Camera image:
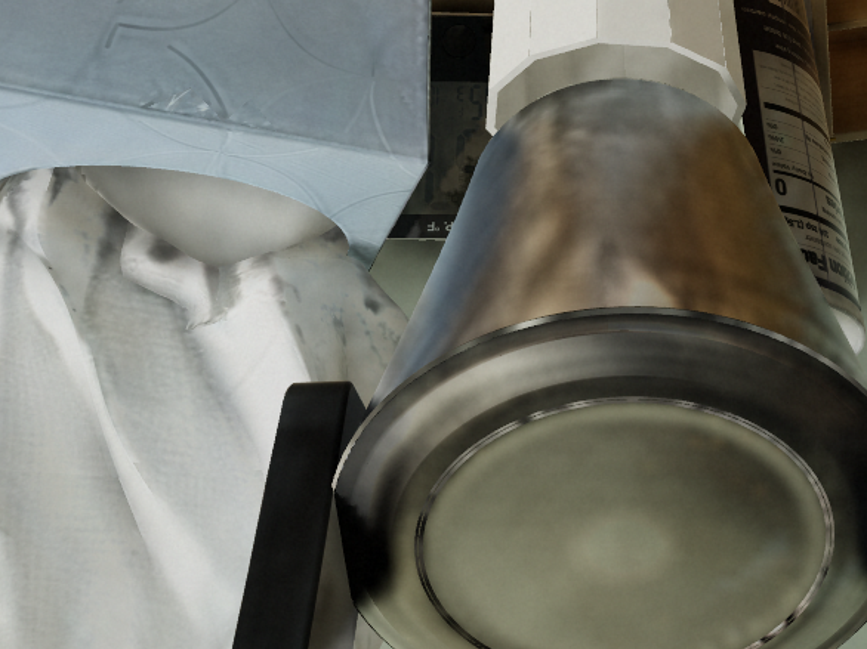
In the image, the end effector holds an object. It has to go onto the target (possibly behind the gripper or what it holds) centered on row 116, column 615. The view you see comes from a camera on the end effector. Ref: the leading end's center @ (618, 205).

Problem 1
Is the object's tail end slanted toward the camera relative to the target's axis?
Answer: yes

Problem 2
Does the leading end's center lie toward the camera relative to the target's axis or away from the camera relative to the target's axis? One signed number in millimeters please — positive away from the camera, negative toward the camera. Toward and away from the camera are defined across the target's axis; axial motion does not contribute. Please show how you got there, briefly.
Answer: Leading end at (618, 205), target at (615, 116)
Gap along the axis ≈ 11.9 mm
Pushed straight on, it lands at (616, 143)
Its miss has a component of 26.4 px away from the camera
Scale that way ≈ 3.25 px/mm
Offset = 26.4 / 3.25 = 8.1 mm
Answer: 8.1

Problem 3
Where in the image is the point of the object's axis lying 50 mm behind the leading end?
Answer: (625, 466)

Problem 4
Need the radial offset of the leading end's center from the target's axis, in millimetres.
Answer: 8.1 mm
